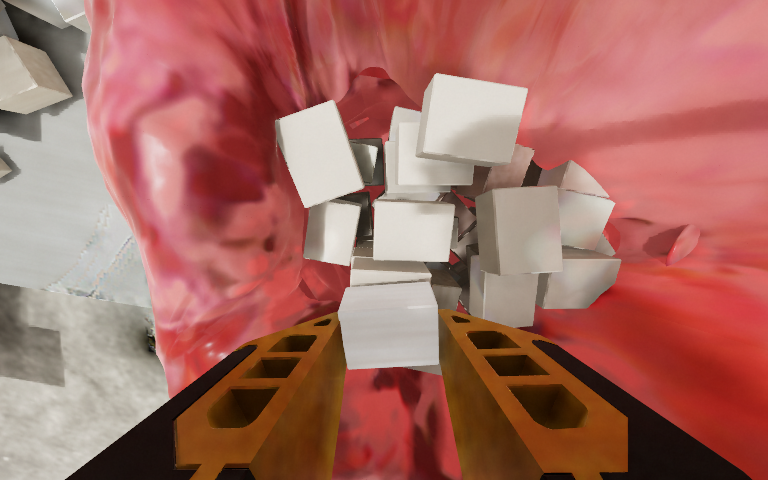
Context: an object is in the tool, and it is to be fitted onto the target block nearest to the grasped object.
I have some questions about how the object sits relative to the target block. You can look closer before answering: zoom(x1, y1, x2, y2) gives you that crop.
zoom(320, 230, 470, 380)
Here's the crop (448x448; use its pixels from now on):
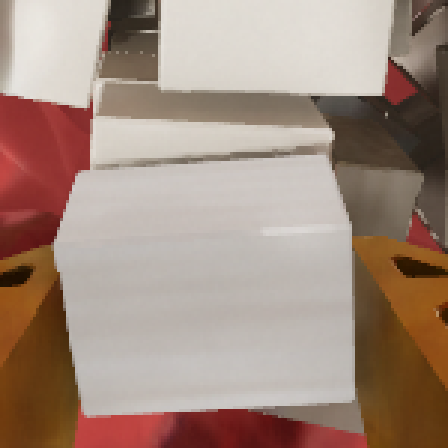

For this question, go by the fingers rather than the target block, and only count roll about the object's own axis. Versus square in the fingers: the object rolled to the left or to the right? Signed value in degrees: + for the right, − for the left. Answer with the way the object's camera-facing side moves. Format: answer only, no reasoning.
-2

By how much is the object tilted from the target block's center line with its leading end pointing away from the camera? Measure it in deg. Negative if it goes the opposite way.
-4

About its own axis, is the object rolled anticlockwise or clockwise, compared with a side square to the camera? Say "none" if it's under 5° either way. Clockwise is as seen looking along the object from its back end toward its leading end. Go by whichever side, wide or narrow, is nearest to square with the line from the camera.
none

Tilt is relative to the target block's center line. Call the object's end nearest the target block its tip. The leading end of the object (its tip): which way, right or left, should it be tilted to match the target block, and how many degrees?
Left, 4°

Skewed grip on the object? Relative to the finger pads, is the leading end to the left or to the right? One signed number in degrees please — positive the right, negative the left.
0

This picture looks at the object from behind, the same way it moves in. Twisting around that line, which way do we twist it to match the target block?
Clockwise.

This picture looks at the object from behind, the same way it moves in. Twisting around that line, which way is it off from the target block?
Counterclockwise.

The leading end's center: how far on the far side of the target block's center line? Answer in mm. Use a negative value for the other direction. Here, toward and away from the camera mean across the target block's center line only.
3.9

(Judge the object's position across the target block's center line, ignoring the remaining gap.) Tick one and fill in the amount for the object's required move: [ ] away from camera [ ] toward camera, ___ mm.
Toward camera, 3.9 mm

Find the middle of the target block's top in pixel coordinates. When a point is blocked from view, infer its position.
(207, 209)

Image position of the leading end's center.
(208, 241)

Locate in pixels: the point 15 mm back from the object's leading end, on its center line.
(209, 314)

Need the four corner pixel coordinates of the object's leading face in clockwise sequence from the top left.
(76, 169), (327, 151), (331, 309), (101, 323)

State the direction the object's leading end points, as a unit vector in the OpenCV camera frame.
[0.02, -0.32, 0.95]

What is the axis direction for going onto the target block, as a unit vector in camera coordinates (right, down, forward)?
[-0.05, -0.25, 0.97]

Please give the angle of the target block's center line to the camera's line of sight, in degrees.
29°

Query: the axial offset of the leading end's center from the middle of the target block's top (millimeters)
2.5 mm

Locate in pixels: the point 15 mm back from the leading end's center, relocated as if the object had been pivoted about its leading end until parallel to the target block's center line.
(217, 307)

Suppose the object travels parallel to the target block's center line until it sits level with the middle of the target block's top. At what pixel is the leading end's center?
(207, 232)

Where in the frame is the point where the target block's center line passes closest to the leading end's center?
(208, 217)
